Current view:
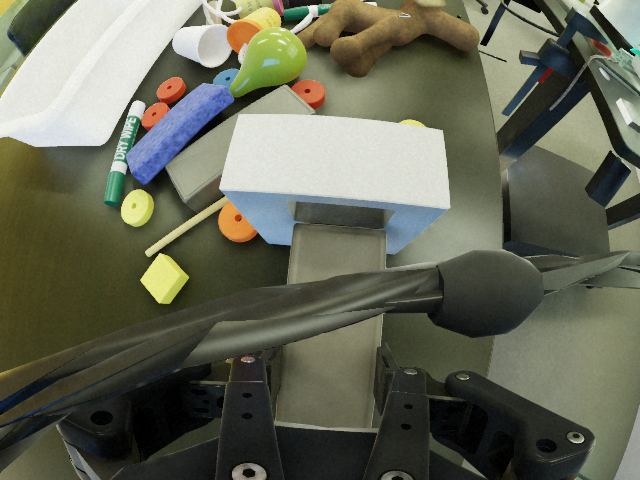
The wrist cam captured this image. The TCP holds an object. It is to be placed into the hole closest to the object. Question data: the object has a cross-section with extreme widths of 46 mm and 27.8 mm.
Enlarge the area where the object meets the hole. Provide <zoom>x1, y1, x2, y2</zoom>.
<zoom>150, 120, 510, 480</zoom>
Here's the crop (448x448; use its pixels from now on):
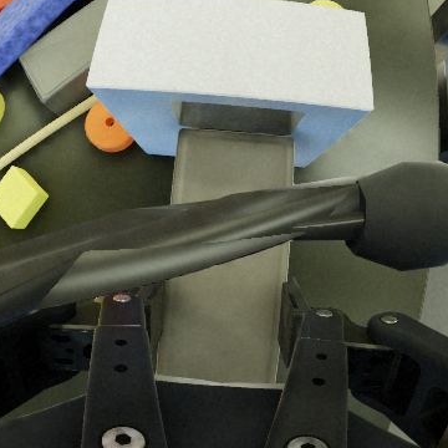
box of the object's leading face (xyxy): [179, 126, 294, 152]

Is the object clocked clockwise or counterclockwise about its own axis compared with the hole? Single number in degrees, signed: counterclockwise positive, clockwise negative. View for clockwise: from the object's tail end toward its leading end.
-1.4

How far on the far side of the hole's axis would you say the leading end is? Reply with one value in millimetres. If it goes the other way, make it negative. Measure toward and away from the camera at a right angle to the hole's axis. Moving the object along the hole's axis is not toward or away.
15.0
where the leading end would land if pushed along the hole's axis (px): [236, 130]
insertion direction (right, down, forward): [0.10, -0.97, 0.23]
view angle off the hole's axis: 71.3 deg
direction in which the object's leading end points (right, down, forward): [0.09, -0.97, 0.24]

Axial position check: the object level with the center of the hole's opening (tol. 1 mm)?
no

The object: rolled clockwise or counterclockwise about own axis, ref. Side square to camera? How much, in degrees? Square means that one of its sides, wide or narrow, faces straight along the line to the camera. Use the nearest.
clockwise, 2.6 deg
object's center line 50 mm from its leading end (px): [225, 259]
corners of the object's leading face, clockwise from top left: [179, 126], [294, 136], [281, 152], [184, 144]
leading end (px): [235, 140]
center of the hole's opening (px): [236, 119]
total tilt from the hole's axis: 0.7 deg
